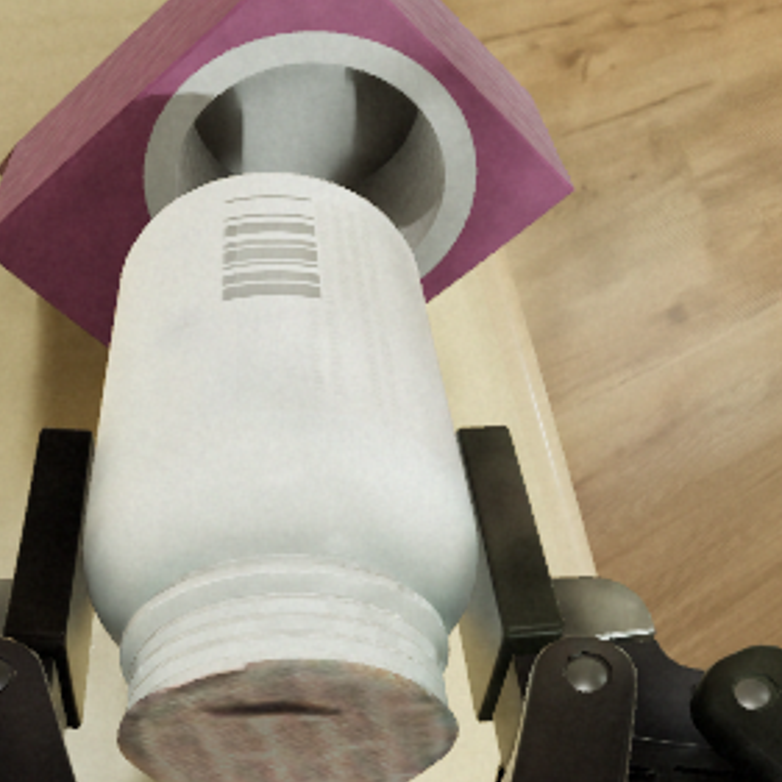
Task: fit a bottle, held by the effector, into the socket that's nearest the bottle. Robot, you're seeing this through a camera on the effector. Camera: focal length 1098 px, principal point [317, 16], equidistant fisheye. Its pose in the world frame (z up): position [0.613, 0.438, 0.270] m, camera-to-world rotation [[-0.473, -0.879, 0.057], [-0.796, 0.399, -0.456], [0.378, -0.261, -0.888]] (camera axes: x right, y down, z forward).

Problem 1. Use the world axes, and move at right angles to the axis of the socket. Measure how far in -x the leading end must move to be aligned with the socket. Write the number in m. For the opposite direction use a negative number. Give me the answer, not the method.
0.0035

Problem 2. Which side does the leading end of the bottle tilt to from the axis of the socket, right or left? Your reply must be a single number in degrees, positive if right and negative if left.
-0.9

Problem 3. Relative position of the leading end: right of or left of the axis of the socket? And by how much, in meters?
Left, 0.0081 m

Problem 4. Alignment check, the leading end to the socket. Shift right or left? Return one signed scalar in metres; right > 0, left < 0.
0.0081

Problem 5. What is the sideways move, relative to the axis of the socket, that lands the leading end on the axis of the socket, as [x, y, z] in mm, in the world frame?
[-3.5, -6.7, 3.0]

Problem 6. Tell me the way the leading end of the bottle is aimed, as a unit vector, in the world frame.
[0.42, -0.53, -0.74]
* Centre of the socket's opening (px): [310, 185]
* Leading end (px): [270, 291]
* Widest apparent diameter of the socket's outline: 270 px
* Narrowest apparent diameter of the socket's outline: 230 px
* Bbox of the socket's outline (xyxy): [175, 62, 444, 293]
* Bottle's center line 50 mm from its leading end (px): [278, 511]
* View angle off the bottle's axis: 37.2°
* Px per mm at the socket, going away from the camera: 4.3
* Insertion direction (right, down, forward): [-0.04, -0.38, 0.92]
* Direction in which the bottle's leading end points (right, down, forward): [-0.06, -0.39, 0.92]
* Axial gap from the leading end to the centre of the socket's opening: 0.0344 m
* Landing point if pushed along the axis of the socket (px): [269, 187]
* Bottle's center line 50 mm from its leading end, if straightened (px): [271, 510]
